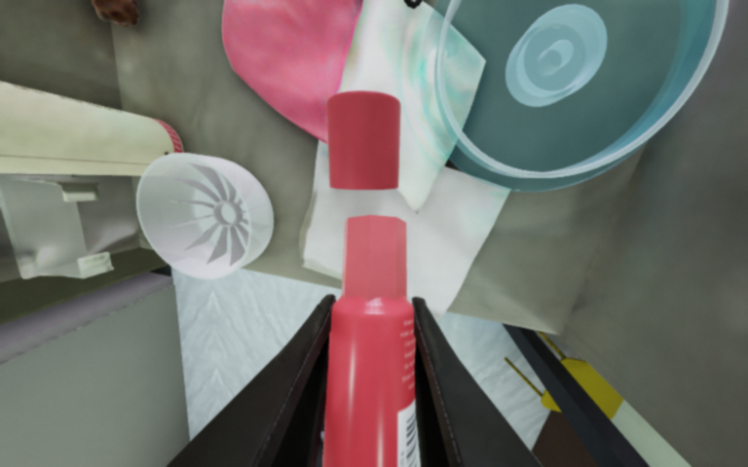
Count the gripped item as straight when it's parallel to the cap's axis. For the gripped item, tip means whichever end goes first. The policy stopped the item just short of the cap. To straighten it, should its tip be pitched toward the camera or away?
Its tip should be pitched toward the camera.

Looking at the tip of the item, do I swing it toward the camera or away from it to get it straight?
Toward

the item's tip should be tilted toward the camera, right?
yes

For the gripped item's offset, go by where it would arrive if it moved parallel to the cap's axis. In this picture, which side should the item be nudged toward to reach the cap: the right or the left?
It should be nudged toward the left.

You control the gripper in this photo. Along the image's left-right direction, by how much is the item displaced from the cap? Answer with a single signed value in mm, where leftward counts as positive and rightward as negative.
-5.1 mm

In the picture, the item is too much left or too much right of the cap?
Too much right
